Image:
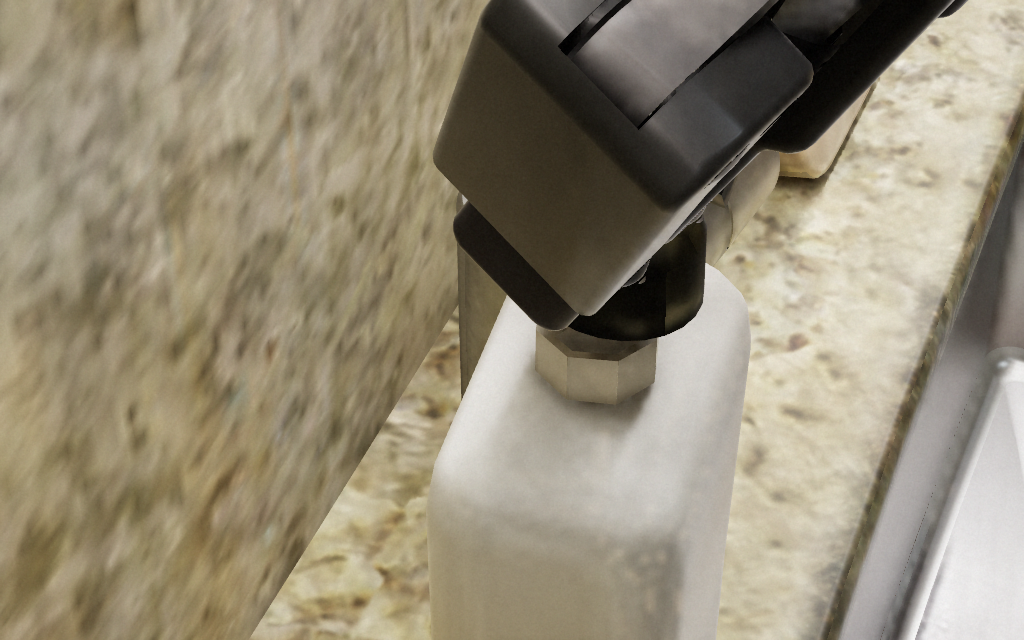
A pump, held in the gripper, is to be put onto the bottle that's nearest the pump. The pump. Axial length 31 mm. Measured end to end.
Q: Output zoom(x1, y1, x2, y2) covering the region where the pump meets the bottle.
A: zoom(500, 140, 770, 410)
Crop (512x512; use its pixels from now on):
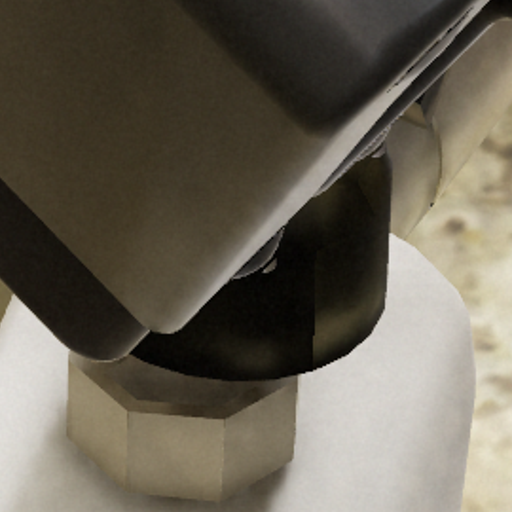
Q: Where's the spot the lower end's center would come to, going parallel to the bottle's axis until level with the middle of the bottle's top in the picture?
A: x=221, y=347
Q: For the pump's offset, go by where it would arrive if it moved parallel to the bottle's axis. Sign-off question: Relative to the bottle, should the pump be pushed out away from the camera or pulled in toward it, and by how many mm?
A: Out away from the camera, 1.2 mm
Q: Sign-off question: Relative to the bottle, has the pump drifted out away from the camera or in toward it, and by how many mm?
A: In toward the camera, 1.2 mm
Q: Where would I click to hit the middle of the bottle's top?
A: x=187, y=336
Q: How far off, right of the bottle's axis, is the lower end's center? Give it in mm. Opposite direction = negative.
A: 2.8
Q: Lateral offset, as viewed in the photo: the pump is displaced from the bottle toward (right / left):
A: Right
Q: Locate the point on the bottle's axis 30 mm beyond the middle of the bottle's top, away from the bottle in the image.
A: x=197, y=43
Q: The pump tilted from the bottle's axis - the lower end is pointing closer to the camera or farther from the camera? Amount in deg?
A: 1° closer
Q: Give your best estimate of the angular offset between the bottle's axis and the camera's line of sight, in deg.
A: 47
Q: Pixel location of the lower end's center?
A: x=224, y=282
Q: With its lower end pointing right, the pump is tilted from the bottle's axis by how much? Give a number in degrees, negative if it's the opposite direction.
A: 1
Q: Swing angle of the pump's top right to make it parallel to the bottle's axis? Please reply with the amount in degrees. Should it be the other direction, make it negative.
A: 1
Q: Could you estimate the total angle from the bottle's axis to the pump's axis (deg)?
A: 2
